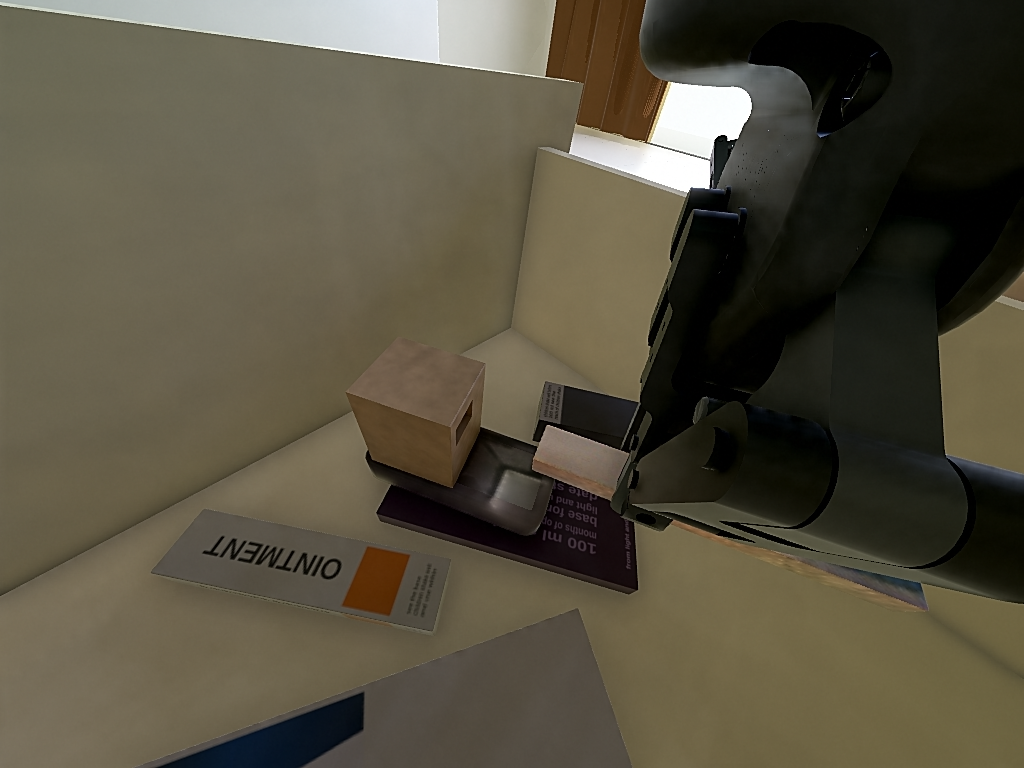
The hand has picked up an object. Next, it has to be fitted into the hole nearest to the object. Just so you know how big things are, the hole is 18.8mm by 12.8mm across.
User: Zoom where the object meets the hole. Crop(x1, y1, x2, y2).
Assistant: crop(390, 280, 650, 540)
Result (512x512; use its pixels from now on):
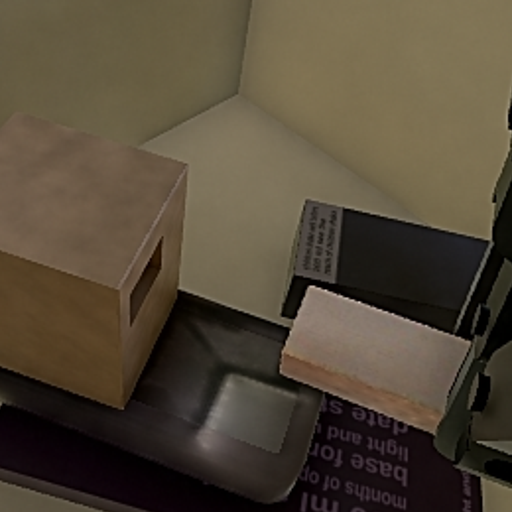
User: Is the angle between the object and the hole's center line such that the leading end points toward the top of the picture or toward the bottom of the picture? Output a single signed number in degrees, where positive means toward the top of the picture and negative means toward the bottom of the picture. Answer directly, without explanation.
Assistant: 2
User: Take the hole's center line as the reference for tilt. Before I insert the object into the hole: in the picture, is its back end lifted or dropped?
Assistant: Dropped
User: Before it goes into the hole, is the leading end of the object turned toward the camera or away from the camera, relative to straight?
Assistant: away
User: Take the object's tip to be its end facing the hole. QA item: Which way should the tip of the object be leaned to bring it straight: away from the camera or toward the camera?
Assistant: The tip should be leaned 6° toward the camera.
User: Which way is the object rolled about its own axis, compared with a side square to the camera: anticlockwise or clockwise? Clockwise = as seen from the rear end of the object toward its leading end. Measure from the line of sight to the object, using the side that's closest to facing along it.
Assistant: clockwise
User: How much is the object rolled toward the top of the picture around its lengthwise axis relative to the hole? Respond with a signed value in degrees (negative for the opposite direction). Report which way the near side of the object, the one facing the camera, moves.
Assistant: -9
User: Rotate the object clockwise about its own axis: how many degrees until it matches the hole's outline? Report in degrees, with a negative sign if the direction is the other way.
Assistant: 9
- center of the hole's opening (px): (146,281)
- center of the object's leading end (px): (294,328)
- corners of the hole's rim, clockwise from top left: (162,234), (161,267), (129,328), (129,296)
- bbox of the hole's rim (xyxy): [129, 234, 162, 328]
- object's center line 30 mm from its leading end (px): (426,379)
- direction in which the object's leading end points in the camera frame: [-0.92, -0.31, 0.23]
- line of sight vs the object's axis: 85°
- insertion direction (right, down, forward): [-0.95, -0.30, 0.12]
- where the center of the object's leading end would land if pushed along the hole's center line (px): (147,279)
